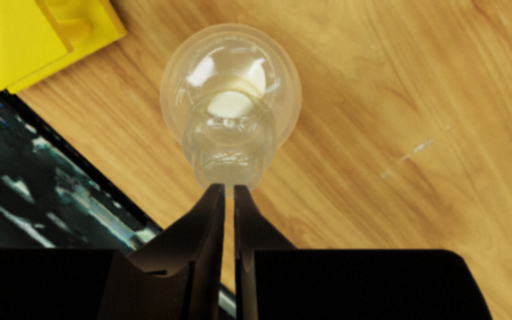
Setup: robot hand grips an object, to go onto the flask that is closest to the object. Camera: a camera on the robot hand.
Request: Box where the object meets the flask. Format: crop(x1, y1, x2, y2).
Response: crop(160, 70, 310, 220)
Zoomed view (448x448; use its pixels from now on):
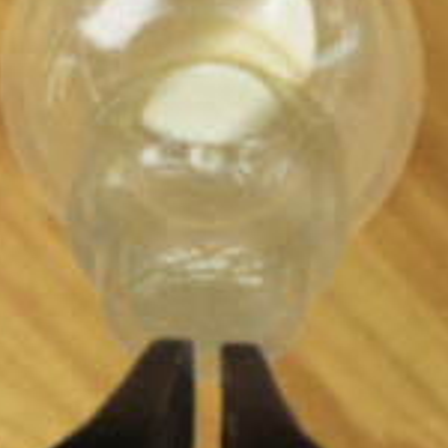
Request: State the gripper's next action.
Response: Tilt the object's back end 21 degrees nearer to the camera, pivoting on its leading end. Then guide it straight on.
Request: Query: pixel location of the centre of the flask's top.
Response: (212,136)
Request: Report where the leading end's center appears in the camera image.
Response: (210,171)
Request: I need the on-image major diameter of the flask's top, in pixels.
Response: 192 px
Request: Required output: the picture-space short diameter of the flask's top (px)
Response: 184 px
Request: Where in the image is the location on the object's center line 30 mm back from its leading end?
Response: (203,325)
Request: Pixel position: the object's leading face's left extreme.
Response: (71,166)
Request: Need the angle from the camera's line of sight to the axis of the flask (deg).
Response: 16 degrees
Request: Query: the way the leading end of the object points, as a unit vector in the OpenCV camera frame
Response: [-0.02, -0.69, 0.72]
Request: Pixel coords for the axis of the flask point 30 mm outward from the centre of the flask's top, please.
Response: (210,200)
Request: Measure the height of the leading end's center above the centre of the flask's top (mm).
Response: 15 mm
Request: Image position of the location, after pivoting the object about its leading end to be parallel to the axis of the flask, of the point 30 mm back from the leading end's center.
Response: (208,248)
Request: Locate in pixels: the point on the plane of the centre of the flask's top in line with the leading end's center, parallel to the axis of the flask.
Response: (211,141)
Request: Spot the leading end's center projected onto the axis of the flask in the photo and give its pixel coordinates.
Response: (211,166)
